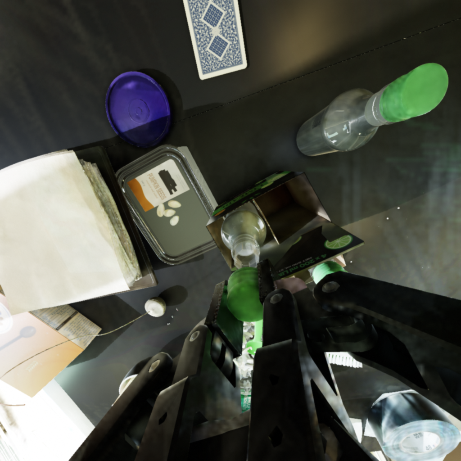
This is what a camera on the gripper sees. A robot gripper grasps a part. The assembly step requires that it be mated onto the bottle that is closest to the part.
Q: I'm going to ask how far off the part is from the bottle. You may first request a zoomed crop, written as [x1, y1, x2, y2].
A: [180, 220, 290, 330]
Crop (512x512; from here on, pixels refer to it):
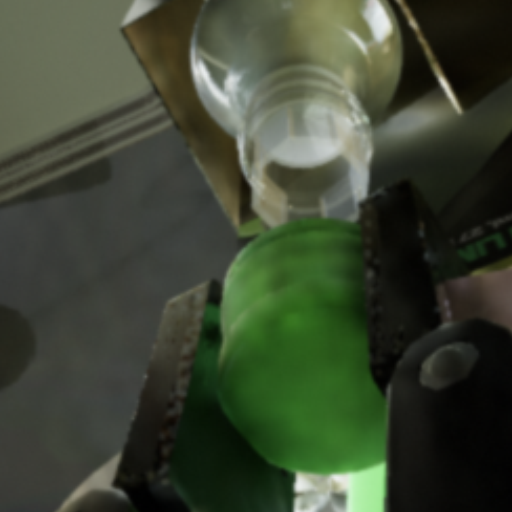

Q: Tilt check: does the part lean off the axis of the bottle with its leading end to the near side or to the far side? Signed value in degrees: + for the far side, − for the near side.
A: -4

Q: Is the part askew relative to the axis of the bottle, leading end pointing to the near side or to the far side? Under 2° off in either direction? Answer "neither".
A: near side

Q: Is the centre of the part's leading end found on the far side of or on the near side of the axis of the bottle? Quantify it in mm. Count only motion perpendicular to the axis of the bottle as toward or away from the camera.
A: 0.1 mm to the near side

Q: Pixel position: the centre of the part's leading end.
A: (318,297)

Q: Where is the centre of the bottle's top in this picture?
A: (309,189)

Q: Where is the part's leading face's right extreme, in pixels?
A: (414,288)

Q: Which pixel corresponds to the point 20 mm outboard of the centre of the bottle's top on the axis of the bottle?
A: (316,255)

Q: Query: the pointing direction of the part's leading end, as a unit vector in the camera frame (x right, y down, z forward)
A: [0.02, -0.38, 0.92]

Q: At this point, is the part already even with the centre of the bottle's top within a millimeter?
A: no

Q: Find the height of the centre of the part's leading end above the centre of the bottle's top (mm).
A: 30.2

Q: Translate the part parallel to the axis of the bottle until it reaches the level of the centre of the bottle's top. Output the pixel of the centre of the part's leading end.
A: (307,189)
